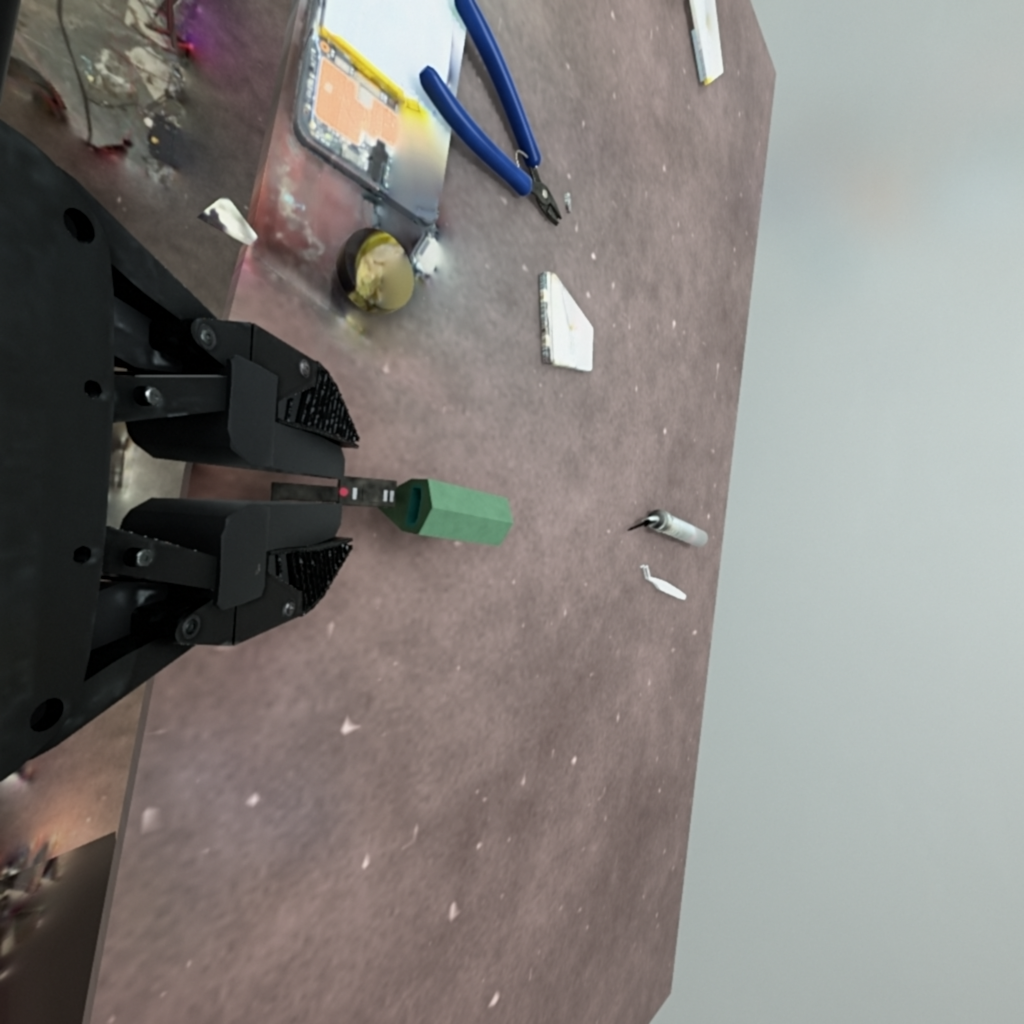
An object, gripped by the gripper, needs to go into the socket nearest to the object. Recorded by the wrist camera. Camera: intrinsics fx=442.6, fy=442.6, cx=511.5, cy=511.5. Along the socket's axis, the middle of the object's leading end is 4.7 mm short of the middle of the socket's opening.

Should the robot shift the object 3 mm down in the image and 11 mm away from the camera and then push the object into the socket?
Not yet. That move goes the wrong way. Swing the object's rear end 7 degrees up in the image and 9 degrees towards the camera, pivoting on its leading end. Move the object 3 mm down in the image and 11 mm towards the camera. Then push it straight in.
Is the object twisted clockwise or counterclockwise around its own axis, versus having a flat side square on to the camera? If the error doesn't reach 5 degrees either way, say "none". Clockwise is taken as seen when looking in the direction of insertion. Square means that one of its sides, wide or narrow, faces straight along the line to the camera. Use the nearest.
none
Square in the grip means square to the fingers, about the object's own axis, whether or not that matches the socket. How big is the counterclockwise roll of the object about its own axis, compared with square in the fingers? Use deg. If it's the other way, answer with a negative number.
-2
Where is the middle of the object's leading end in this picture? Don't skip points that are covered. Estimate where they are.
x=394, y=494
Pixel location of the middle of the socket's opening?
x=414, y=505
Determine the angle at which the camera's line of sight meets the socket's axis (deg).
58 degrees
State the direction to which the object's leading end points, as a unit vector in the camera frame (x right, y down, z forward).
[0.82, 0.05, 0.58]
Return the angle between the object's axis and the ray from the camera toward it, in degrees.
70 degrees
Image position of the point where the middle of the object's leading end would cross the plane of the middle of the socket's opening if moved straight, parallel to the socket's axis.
x=403, y=495
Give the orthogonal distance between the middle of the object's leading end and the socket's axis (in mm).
12 mm
